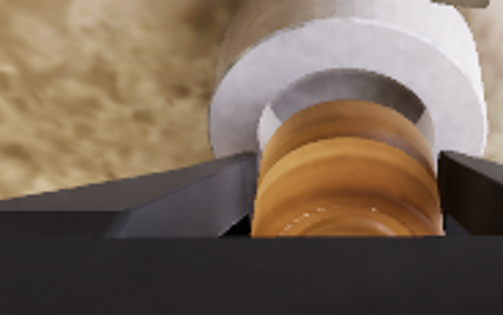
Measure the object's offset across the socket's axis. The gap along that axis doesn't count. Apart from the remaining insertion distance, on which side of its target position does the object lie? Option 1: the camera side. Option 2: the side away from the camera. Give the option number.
2
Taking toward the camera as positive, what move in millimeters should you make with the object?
2.0 mm
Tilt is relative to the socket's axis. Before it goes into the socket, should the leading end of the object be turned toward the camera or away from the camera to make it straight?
toward
